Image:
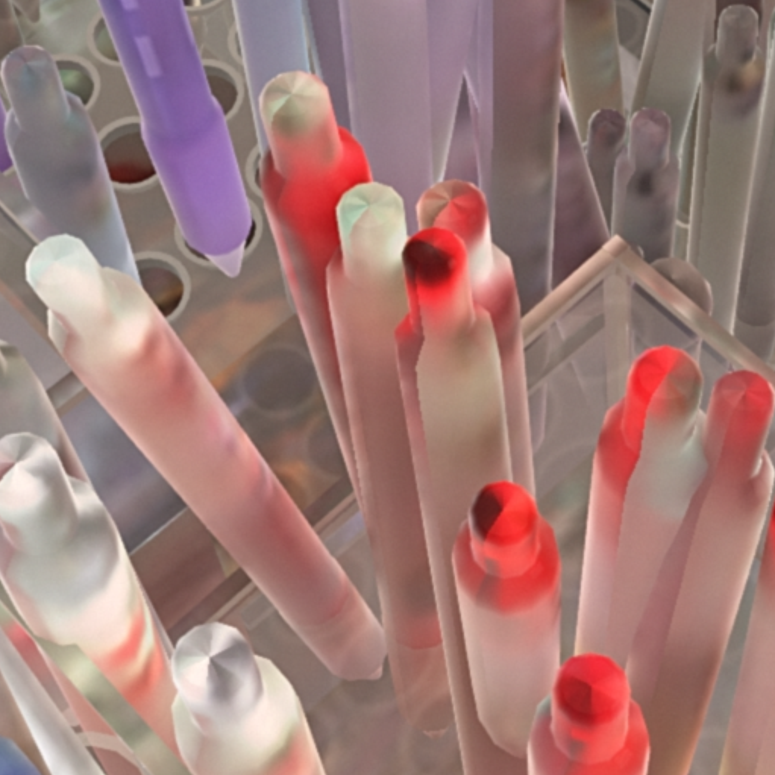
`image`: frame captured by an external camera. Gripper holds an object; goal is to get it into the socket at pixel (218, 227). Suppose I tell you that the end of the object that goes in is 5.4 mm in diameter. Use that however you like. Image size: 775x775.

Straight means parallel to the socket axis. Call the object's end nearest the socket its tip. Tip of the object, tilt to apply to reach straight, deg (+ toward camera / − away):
2°
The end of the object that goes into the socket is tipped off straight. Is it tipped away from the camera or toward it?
away
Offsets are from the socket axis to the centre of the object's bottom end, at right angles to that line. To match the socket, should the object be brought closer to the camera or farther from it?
Farther
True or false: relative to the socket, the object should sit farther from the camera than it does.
True
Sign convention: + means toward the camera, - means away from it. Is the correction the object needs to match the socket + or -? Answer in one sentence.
The correction is -.
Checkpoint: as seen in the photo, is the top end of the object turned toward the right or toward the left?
left
